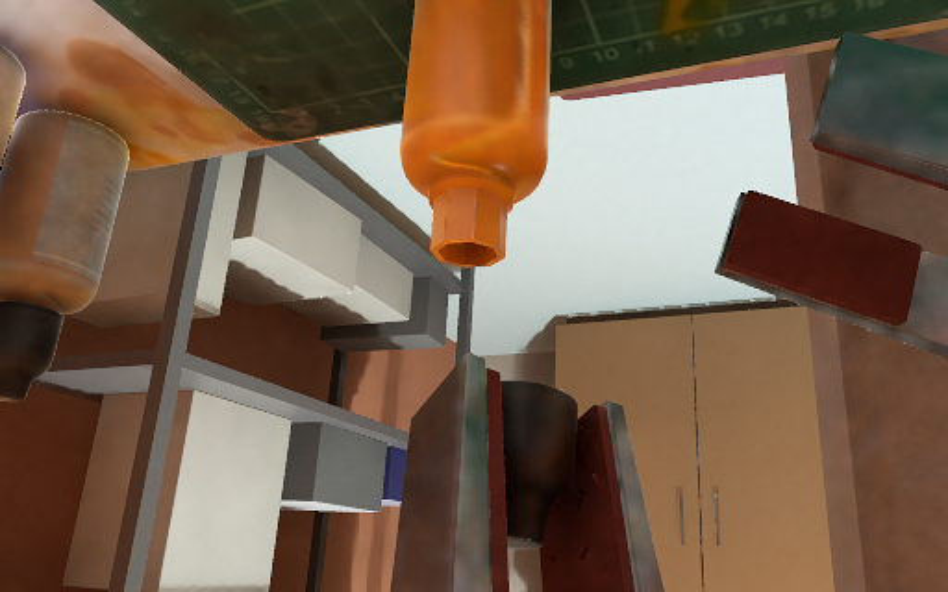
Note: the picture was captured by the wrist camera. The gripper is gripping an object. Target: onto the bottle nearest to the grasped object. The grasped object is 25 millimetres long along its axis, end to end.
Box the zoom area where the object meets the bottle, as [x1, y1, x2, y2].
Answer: [200, 82, 710, 592]
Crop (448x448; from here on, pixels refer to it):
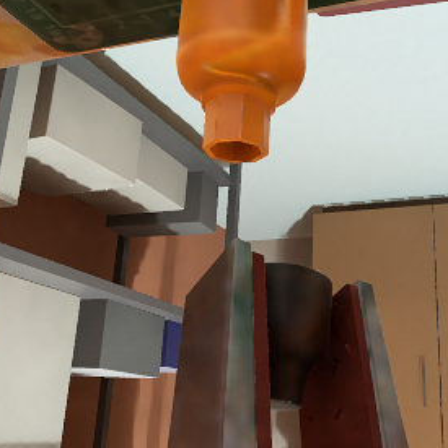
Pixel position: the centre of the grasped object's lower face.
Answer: (284, 280)
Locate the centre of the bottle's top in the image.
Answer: (235, 151)
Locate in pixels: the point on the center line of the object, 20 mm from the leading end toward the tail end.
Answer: (276, 379)
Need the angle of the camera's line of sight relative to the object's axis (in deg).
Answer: 68.0°
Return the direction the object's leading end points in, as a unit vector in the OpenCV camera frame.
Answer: [0.12, -0.86, 0.49]
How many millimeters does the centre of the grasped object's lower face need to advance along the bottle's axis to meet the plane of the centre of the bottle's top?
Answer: 30.2 mm
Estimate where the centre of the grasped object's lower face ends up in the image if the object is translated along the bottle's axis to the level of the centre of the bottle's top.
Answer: (289, 144)
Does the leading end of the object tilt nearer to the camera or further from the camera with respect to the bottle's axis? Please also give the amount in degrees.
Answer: Further, 10.1°
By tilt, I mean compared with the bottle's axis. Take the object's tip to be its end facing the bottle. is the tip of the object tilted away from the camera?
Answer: yes
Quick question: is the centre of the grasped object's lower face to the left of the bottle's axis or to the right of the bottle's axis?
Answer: Right
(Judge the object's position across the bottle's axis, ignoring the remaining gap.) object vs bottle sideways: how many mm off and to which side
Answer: 11.9 mm, right
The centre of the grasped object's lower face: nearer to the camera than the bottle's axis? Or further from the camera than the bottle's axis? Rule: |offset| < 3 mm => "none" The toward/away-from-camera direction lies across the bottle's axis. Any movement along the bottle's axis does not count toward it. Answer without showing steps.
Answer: Nearer
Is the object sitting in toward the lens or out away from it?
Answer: in
